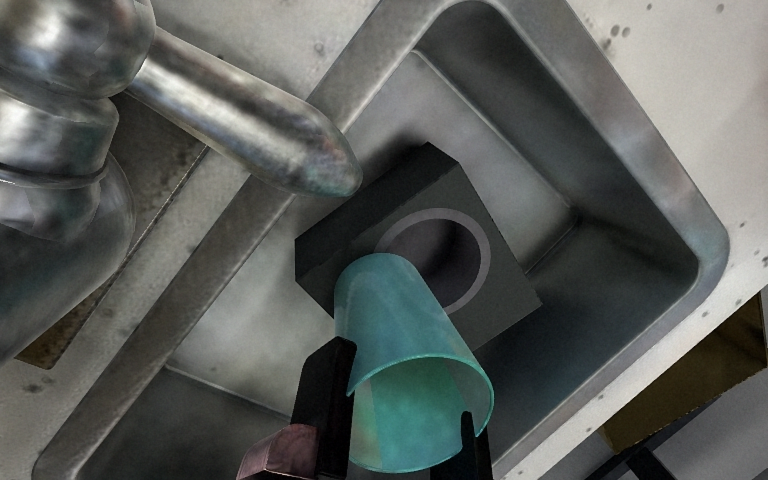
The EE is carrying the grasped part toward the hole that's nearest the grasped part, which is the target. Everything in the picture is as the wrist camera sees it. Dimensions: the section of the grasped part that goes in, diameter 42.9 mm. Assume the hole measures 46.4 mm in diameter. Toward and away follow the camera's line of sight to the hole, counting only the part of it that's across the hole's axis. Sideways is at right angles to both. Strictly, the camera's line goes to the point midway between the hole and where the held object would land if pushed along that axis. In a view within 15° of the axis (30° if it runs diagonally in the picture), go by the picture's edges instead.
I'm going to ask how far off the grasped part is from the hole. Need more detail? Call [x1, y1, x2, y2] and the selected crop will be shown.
[220, 100, 600, 480]
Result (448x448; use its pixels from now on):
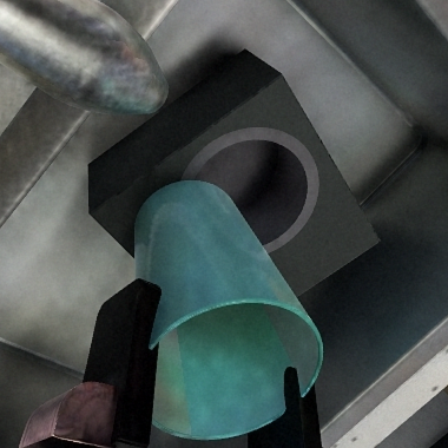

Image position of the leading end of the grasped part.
[186, 225]

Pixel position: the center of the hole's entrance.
[249, 197]

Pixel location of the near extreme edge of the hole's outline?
[226, 146]

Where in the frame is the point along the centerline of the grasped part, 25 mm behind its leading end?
[200, 268]

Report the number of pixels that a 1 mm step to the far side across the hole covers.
2.3

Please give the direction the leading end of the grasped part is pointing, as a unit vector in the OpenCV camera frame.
[-0.19, -0.44, 0.88]

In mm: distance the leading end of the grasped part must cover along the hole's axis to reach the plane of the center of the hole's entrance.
1 mm

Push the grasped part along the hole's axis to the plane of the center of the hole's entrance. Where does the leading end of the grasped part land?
[186, 224]

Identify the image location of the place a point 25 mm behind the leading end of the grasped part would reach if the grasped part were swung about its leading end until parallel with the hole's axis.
[201, 267]

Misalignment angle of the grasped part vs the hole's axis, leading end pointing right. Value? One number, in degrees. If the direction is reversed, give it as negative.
1

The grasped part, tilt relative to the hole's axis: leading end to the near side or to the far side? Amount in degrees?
Near side, 1°
